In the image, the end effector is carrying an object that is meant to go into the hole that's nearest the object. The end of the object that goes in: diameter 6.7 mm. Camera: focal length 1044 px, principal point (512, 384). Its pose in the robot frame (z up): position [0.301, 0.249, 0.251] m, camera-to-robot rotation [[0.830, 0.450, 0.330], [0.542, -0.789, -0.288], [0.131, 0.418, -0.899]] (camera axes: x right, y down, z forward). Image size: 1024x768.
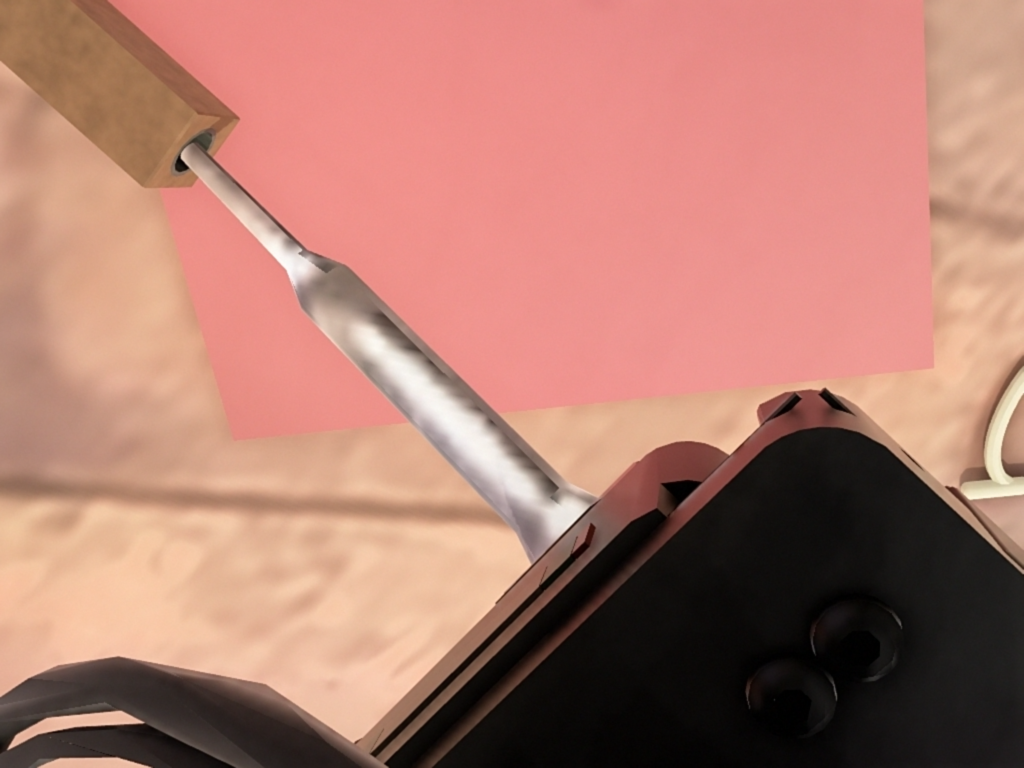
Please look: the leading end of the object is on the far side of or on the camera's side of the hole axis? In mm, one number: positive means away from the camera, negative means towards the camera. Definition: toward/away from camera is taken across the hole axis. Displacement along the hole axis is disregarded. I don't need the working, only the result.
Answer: -2.6
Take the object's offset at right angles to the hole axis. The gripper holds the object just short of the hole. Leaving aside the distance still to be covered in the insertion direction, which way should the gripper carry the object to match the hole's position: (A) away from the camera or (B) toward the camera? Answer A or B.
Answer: A
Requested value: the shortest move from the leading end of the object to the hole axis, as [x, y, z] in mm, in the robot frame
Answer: [0.9, -0.6, -2.4]
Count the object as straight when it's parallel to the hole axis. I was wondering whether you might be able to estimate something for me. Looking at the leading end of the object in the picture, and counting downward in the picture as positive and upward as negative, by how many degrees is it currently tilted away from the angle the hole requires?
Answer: -4°
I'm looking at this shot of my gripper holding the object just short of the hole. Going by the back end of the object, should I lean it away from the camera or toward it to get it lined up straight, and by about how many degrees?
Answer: Away from the camera, 7°
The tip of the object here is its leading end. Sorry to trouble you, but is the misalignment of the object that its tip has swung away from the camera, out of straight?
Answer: Yes
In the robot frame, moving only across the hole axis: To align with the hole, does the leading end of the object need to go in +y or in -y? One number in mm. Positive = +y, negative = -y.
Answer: -0.6
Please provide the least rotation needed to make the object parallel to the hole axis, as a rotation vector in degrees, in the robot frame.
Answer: [0, 8, 1]
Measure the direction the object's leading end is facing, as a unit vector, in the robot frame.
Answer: [-0.85, 0.13, -0.50]
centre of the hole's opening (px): (193, 152)
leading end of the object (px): (189, 151)
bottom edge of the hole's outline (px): (176, 171)
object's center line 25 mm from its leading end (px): (285, 248)
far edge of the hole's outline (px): (200, 158)
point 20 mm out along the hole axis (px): (277, 226)
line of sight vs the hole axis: 69°
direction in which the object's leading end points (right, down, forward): [-0.70, -0.70, 0.13]
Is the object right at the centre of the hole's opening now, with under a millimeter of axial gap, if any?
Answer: yes
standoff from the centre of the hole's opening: 0.4 mm
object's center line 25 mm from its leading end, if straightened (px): (296, 245)
